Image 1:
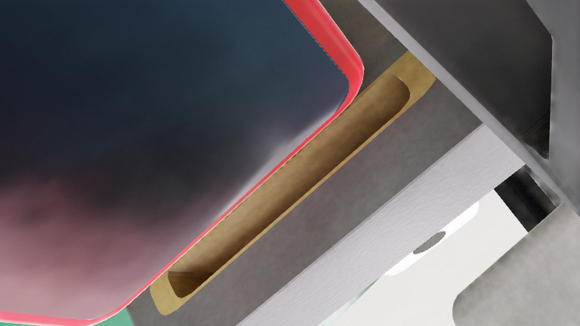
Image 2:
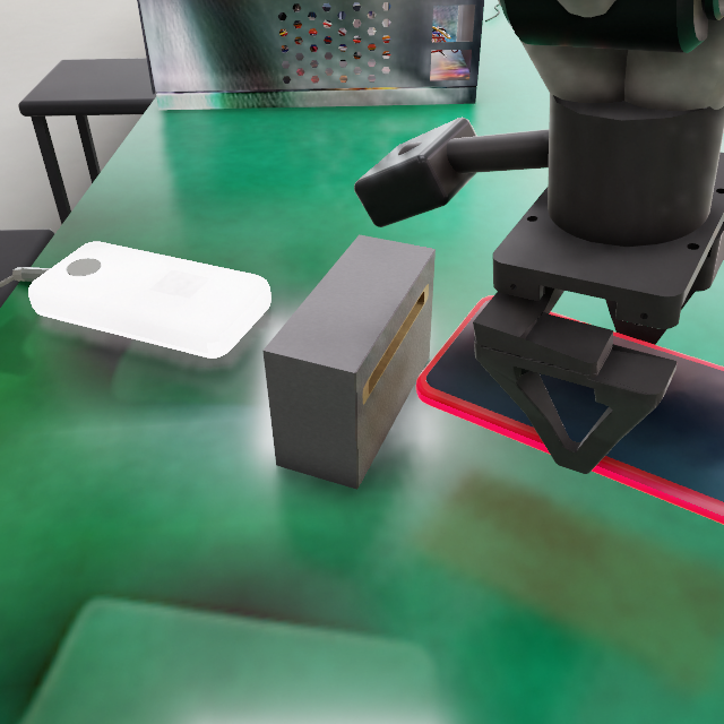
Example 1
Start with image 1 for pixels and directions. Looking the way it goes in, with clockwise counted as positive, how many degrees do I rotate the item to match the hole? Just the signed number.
+6
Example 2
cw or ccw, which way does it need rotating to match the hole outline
cw
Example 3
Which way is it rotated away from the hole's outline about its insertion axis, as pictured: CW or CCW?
CCW
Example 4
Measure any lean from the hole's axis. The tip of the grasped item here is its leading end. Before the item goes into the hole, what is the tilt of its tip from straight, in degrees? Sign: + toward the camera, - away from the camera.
-7°
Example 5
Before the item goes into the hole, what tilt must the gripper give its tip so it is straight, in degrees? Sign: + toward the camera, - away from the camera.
+7°
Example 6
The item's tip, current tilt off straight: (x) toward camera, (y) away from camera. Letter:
y
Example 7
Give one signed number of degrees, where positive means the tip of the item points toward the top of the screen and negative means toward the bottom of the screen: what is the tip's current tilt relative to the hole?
-8
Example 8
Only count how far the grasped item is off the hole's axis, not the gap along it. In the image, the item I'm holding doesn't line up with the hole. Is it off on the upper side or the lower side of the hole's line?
lower
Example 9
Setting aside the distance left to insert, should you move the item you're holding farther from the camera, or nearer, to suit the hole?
Farther
